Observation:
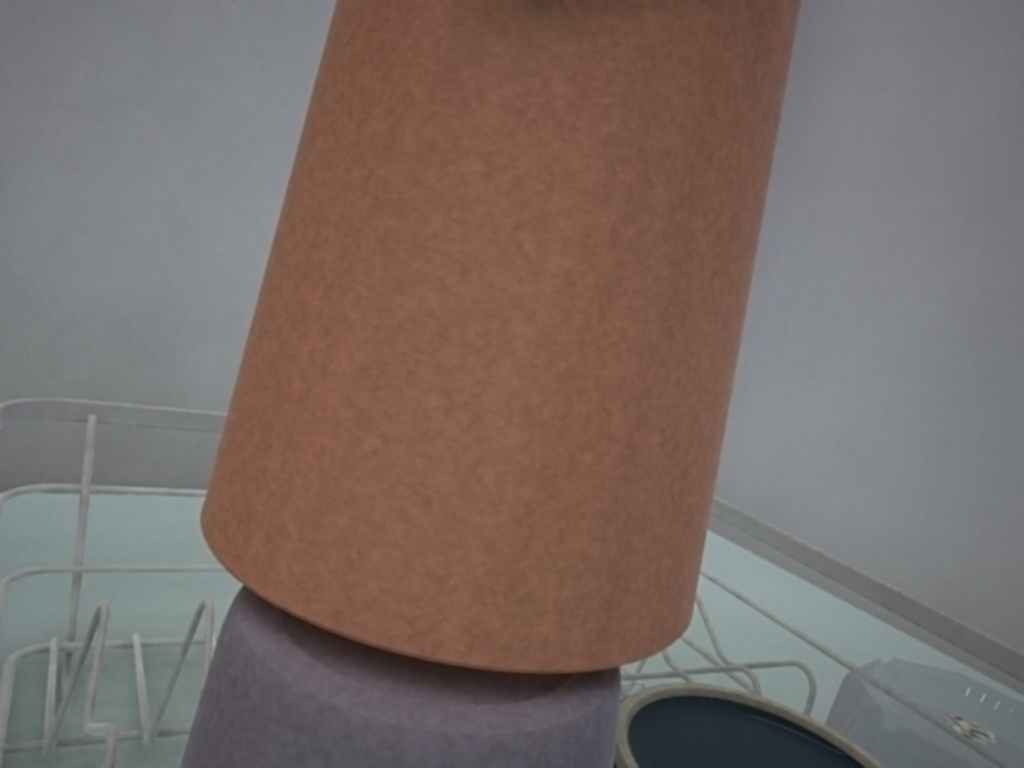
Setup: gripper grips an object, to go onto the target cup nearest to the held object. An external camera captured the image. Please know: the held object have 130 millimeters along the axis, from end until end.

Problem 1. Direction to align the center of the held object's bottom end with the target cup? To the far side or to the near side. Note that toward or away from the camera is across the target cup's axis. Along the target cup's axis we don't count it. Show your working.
Lower end at [454, 540], target cup at [434, 612]
Gap along the axis ≈ 4.3 mm
Pushed straight on, it lands at [449, 562]
Its miss has a component of 51.7 px to the far side
Scale that way ≈ 2.42 px/mm
Offset = 51.7 / 2.42 = 21.4 mm
Answer: Near side
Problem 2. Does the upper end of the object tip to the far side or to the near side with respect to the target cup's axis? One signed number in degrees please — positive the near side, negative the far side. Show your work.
If it were straight, the object would be seen about 70° from end-on
It's seen about 69° from end-on
Its upper end leans 70 - 69 = 1° to the near side, so its lower end points to the far side
Answer: 1
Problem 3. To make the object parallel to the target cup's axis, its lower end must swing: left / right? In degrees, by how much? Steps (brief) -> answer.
Lower end at [454, 540]
50 mm back along its center line: [513, 270]
If it were straight, that would be at [512, 269]
The difference has a component of 1.9 px right
At about 5.79 px/mm, that's 1.9 / 5.79 = 0.3 mm
Its upper end leans asin(0.3 / 50) = 0° that way
Answer: 0 degrees
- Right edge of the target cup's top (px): [620, 650]
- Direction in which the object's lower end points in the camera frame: [-0.22, 0.96, 0.15]
